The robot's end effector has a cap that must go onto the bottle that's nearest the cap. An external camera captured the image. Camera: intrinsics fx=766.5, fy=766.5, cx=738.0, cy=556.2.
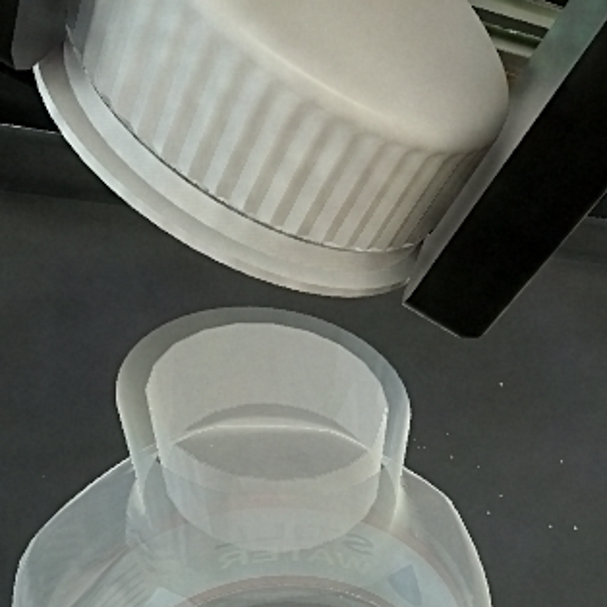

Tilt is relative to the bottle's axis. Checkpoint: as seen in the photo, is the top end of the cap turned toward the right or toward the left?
right

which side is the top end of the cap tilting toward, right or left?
right
